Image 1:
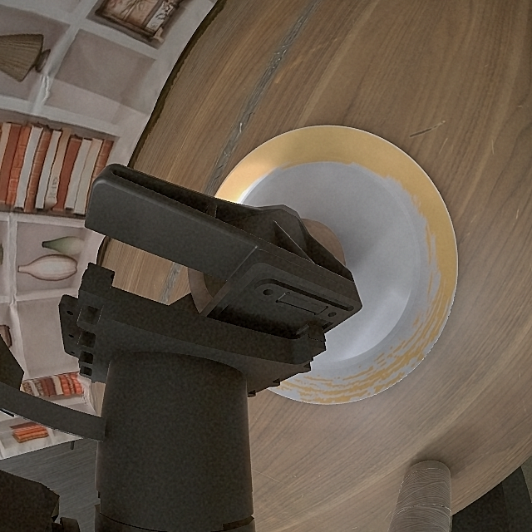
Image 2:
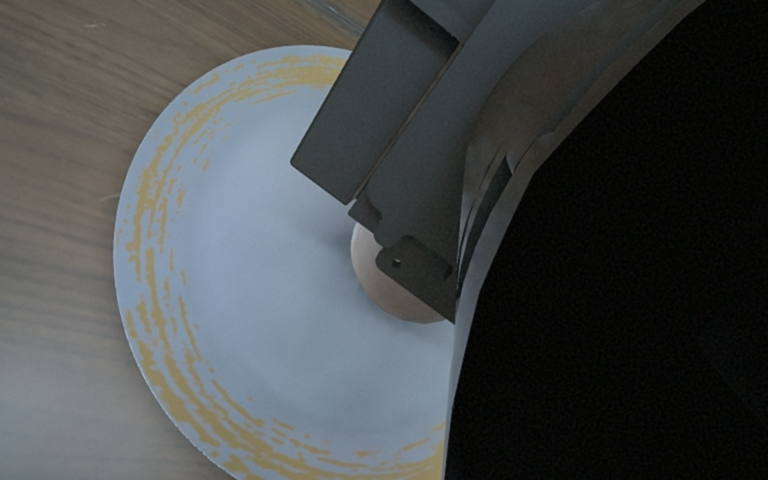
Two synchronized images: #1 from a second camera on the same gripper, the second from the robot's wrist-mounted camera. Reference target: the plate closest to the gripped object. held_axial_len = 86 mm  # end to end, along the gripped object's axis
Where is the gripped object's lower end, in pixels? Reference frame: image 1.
[305, 264]
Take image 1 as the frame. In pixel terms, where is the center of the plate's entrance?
[302, 264]
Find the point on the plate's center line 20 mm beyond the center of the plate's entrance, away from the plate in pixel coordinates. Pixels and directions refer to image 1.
[291, 264]
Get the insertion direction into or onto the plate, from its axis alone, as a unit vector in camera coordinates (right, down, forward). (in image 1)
[0.54, 0.00, 0.84]
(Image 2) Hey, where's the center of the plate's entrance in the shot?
[388, 246]
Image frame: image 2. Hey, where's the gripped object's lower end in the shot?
[412, 258]
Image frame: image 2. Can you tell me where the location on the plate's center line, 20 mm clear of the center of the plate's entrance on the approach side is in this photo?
[407, 237]
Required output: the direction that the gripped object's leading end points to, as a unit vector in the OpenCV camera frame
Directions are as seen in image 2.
[-0.39, 0.42, 0.82]
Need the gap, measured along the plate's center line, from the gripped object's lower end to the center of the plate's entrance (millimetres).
19 mm
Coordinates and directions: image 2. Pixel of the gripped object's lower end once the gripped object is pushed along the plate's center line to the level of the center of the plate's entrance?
[393, 265]
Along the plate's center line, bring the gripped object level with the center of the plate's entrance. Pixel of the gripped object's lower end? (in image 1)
[314, 264]
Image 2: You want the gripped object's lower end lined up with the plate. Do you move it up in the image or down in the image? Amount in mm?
Up, 12 mm
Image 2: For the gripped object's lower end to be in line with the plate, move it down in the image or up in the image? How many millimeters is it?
Up, 12 mm
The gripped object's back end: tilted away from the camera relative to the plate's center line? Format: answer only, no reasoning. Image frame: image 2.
No
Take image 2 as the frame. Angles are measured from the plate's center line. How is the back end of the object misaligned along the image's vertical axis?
Tilted up
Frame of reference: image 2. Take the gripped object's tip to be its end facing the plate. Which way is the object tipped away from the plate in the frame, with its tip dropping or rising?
dropping
